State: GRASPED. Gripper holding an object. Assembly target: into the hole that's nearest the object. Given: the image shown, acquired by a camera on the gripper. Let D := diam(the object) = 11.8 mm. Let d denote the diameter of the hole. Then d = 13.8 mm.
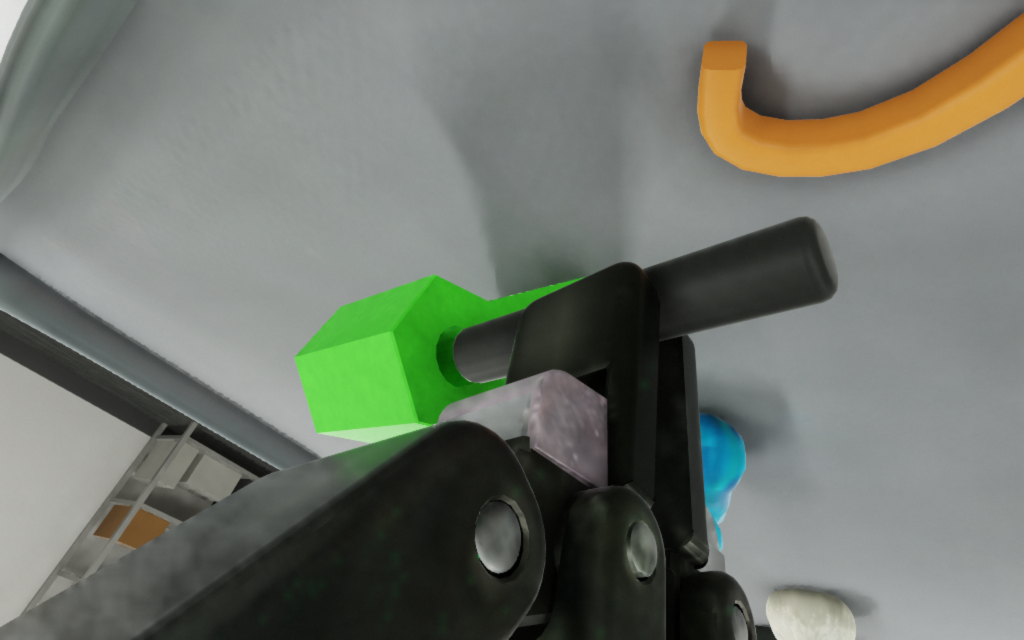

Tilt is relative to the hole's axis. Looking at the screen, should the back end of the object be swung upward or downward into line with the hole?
downward
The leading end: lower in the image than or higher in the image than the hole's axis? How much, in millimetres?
0.5 mm lower
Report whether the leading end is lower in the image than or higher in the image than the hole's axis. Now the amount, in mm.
0.5 mm lower
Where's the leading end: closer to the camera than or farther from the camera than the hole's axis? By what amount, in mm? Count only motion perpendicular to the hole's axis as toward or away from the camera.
4.1 mm closer
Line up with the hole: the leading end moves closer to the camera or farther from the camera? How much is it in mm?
4.1 mm farther
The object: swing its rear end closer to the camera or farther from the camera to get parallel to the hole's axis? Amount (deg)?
1 degree farther
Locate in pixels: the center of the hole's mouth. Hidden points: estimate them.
(459,356)
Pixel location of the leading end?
(469,356)
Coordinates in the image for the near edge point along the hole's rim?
(436,360)
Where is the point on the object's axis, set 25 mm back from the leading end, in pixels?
(565,329)
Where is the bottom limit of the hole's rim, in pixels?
(465,387)
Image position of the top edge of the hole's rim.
(453,325)
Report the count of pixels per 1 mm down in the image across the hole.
4.5
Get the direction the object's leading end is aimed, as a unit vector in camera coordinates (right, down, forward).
[-0.74, 0.24, 0.63]
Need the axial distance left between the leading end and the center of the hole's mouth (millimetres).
6.9
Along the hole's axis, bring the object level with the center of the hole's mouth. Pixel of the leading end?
(446,361)
